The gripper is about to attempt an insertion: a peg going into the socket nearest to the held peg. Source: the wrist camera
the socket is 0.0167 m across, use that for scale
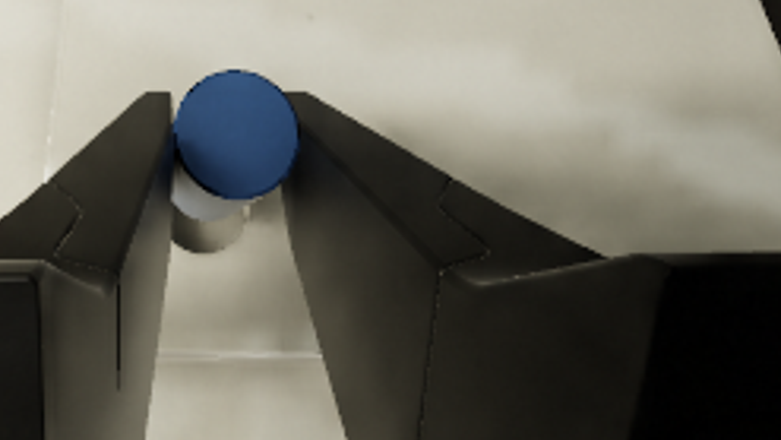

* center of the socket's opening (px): (203, 205)
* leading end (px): (208, 175)
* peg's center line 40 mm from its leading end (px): (230, 143)
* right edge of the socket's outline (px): (248, 205)
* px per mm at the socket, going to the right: 5.3

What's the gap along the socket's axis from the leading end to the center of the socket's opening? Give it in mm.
Can't tell exactly when looking along the axis: about 0 to 11 mm. A side view would help.
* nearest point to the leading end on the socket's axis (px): (203, 200)
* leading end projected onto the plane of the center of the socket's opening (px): (209, 181)

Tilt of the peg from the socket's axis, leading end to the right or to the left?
left

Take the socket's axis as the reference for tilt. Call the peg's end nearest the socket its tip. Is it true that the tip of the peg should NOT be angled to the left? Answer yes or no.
yes

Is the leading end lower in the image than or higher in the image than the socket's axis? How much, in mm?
higher, 4.4 mm

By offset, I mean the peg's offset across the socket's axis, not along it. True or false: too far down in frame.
False

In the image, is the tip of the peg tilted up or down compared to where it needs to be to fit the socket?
up

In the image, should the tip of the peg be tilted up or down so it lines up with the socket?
down
